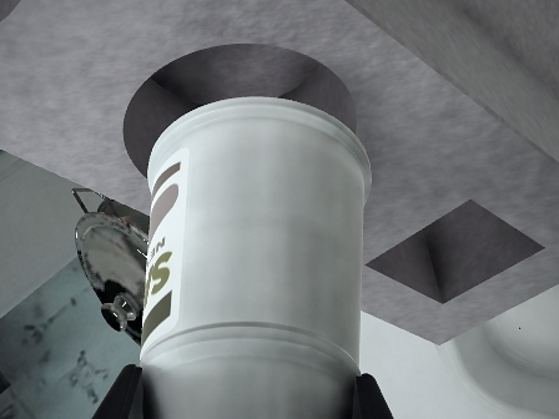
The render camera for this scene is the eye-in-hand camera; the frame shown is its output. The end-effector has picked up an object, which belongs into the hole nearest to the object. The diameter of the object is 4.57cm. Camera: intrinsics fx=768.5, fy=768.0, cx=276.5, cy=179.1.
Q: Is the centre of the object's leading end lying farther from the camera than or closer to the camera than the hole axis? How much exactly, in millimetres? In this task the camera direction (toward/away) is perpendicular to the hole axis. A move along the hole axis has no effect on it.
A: 0.5 mm closer
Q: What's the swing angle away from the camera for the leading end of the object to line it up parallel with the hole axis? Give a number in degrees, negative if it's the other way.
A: -1
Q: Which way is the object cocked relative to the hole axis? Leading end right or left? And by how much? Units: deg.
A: 6° right
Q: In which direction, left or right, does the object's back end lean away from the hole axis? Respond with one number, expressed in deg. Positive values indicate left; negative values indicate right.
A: +6
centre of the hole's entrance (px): (241, 134)
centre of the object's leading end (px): (259, 176)
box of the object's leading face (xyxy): [149, 95, 370, 242]
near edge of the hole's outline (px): (231, 44)
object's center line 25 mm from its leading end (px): (256, 277)
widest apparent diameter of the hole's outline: 234 px
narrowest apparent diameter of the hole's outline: 163 px
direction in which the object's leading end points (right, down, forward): [0.01, -0.75, 0.66]
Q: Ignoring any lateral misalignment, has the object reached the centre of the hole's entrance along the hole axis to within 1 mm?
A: no
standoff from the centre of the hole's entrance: 12.9 mm
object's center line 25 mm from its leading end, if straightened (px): (270, 278)
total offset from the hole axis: 3.1 mm
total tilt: 6°
